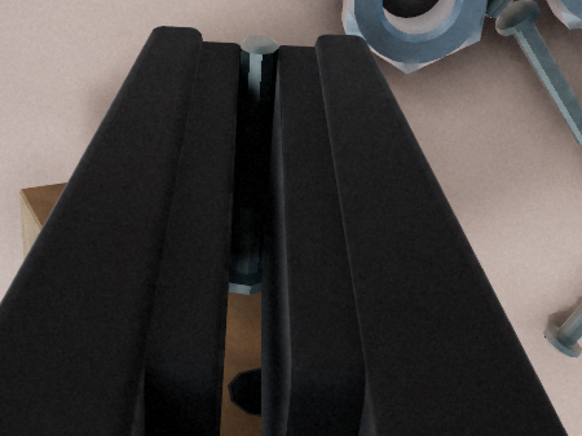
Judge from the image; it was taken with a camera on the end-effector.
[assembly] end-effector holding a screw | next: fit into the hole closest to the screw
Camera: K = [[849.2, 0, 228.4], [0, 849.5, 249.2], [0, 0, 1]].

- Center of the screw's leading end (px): x=244, y=283
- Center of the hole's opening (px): x=264, y=392
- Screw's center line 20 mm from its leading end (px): x=255, y=96
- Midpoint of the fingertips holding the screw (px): x=251, y=164
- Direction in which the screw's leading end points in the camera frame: [-0.03, 0.77, 0.63]
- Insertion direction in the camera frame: [-0.07, 0.85, 0.52]
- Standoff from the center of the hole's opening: 12 mm
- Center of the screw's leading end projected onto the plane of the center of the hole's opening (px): x=235, y=379
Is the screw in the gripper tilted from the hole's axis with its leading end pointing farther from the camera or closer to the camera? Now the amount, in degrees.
Farther, 8.0°
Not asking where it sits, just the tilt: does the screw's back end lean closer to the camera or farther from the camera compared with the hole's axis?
Closer
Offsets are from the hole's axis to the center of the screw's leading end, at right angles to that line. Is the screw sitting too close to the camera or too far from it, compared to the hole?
Too far
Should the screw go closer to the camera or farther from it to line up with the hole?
Closer
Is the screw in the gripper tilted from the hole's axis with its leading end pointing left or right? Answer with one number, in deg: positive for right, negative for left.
1.4
